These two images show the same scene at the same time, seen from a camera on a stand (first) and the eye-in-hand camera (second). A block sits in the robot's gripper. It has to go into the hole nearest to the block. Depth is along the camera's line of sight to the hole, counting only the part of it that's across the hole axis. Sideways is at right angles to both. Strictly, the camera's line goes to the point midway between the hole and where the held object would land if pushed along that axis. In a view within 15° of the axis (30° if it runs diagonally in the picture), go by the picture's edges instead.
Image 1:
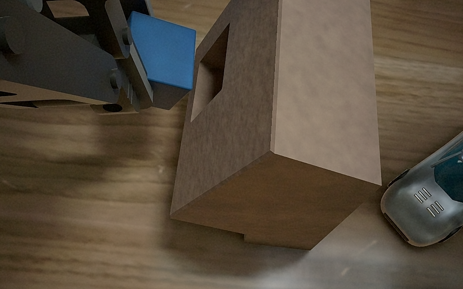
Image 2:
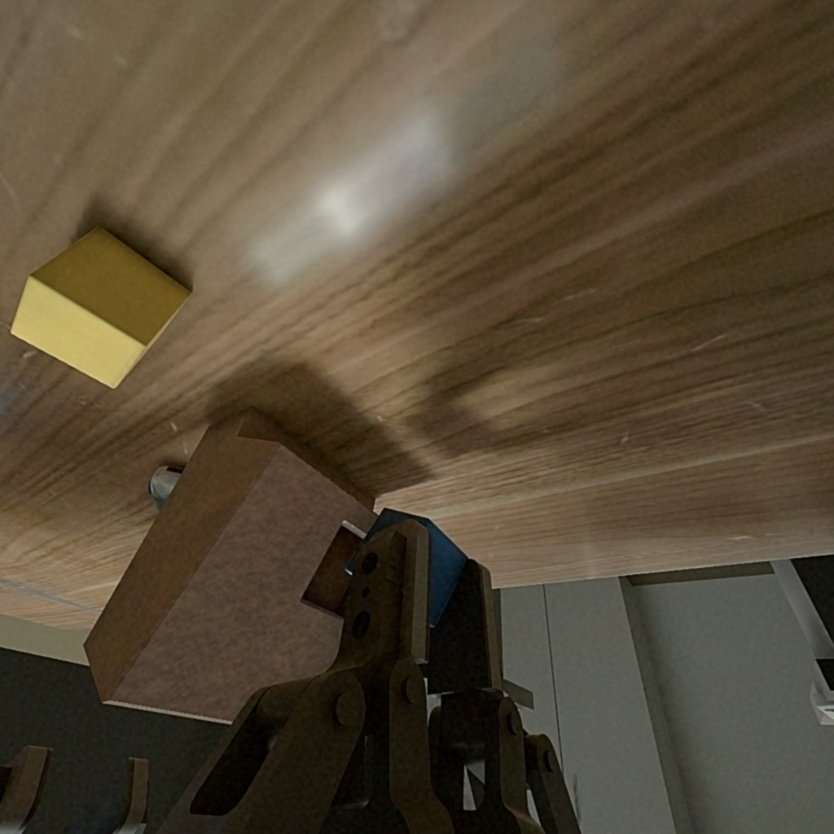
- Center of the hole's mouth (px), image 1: [209, 74]
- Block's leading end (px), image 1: [182, 72]
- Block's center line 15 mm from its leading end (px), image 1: [146, 62]
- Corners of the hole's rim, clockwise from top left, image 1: [230, 21], [222, 89], [190, 123], [199, 62]
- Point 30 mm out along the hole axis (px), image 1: [132, 46]
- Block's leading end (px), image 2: [386, 554]
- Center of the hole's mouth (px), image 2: [350, 574]
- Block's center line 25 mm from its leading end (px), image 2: [431, 573]
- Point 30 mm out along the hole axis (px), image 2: [408, 602]
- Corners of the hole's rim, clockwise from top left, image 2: [344, 519], [392, 551], [356, 627], [298, 601]
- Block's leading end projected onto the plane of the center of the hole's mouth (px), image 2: [373, 549]
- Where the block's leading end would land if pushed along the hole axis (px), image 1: [199, 77]

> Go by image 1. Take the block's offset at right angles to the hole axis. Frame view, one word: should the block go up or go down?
up

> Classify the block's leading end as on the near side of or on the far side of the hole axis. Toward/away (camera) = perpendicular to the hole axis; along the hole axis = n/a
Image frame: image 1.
Far side

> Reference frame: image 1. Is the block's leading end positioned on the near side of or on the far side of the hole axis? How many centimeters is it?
Far side, 1.21 cm

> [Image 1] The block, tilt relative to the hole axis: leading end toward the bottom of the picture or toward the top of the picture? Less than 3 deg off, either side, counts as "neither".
Up

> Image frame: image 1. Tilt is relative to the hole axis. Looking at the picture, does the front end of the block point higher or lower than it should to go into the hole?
higher

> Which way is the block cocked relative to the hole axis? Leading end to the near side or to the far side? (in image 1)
Far side

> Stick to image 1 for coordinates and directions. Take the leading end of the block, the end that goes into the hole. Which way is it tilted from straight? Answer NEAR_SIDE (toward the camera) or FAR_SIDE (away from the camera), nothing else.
FAR_SIDE

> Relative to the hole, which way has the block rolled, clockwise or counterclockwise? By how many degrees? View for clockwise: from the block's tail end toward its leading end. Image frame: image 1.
Clockwise, 6 deg

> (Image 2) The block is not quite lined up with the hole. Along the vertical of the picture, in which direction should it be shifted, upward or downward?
Downward
